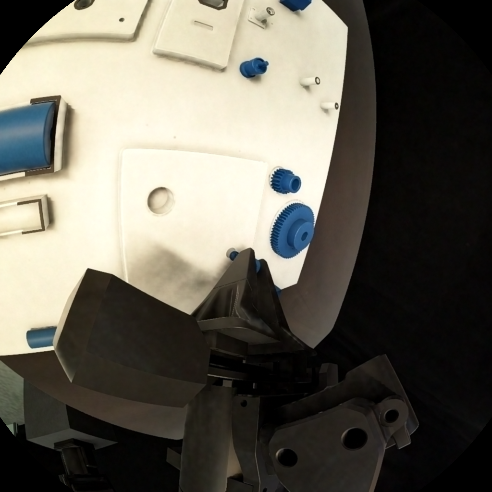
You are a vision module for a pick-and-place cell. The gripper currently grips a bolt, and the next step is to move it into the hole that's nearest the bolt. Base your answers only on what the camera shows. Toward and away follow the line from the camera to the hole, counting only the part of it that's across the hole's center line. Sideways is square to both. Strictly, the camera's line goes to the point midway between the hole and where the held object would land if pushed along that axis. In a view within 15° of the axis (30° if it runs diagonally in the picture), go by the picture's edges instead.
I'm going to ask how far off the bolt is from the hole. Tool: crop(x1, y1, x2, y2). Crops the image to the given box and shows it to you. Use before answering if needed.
crop(170, 190, 270, 290)
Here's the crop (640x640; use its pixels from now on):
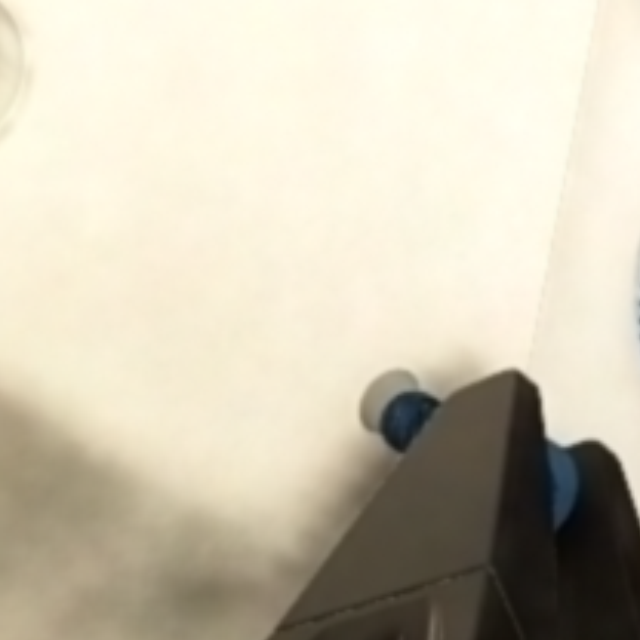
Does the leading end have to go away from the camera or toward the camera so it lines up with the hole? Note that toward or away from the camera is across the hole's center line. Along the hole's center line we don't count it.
Toward
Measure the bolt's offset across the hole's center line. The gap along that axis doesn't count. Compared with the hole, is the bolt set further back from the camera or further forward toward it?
Further back
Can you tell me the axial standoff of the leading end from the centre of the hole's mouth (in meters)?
0.0011
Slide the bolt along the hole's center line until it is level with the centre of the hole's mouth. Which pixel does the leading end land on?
(403, 415)
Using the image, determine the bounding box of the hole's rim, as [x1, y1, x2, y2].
[360, 370, 419, 433]
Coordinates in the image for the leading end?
(408, 419)
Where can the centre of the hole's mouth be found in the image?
(390, 402)
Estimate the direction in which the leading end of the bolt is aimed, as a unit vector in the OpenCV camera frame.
[-0.54, -0.27, 0.80]
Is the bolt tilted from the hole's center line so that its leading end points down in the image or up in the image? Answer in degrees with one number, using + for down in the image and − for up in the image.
4
